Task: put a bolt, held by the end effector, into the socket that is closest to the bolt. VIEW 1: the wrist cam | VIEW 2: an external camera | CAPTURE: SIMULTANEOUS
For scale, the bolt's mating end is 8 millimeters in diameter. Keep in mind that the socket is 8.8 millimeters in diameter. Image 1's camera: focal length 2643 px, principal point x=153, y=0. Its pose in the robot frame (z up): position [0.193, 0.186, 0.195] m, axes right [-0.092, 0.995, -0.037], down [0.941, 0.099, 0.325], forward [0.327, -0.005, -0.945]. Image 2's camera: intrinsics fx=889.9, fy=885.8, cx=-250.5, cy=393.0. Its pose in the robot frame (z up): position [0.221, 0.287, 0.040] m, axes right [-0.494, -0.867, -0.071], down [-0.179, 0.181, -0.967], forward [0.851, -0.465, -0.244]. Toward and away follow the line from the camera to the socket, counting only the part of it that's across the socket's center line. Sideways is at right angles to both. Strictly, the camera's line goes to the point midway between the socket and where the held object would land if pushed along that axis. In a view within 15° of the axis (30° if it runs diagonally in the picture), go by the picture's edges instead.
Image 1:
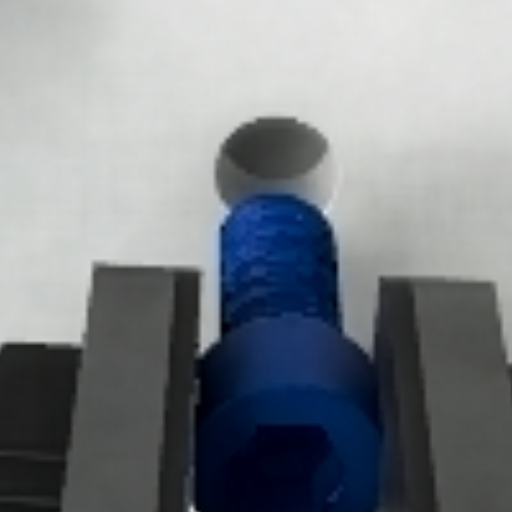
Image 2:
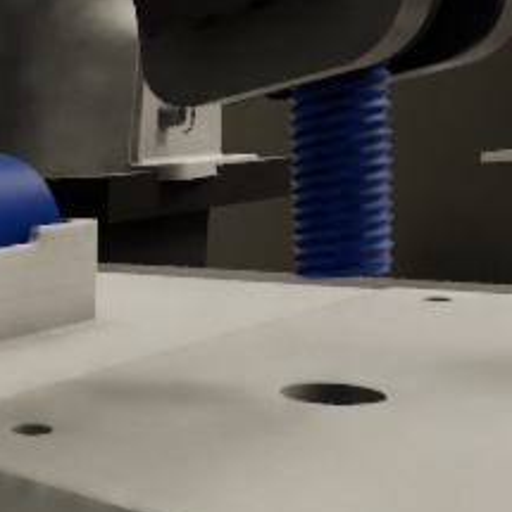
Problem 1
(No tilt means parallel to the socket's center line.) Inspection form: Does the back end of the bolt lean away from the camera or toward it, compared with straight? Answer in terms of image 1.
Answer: The back end leans 5° away from the camera.
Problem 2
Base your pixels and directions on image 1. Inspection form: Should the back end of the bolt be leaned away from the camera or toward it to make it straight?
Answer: The back end should be leaned 5° toward the camera.
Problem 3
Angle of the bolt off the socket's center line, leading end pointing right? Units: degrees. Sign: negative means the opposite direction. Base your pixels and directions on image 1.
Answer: -1
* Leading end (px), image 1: x=276, y=240
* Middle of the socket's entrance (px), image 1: x=276, y=174
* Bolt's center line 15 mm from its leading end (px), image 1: x=281, y=355
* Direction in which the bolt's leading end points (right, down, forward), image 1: [0.02, -0.41, 0.91]
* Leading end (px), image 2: x=342, y=273
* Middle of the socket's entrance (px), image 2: x=330, y=392
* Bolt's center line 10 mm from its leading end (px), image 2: x=340, y=168
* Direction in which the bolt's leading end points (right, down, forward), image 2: [0.14, 0.97, 0.18]
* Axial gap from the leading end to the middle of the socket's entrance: 12.0 mm
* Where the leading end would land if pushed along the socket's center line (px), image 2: x=331, y=392
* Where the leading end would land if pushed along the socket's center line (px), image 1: x=275, y=173
